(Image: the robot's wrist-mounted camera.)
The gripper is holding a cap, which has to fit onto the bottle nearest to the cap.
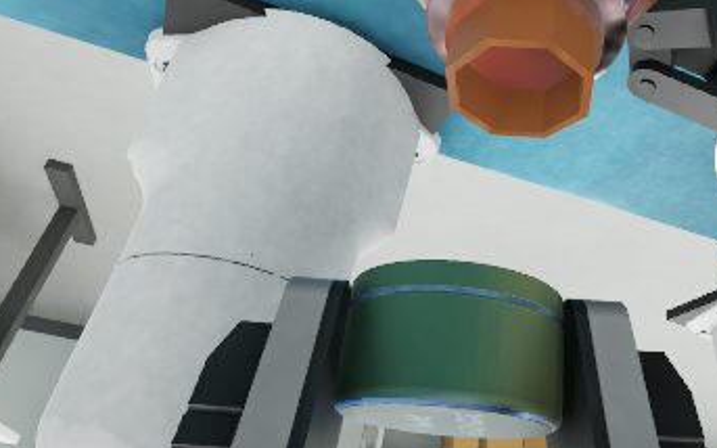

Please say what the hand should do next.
Swing the cap's back end 4 deg nearer to the camera, pivoting on its leading end. Move the cap 5.3 mm to the right and 9.7 mm nearer to the camera. Then push it straight on.
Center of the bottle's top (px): (518, 92)
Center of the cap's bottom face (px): (457, 298)
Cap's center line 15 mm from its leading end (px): (446, 417)
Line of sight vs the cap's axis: 72 deg
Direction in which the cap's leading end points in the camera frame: [0.08, -0.85, 0.52]
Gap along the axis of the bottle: 29.3 mm
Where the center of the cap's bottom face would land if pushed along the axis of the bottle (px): (480, 128)
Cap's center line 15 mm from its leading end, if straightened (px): (442, 415)
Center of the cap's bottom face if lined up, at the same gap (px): (502, 272)
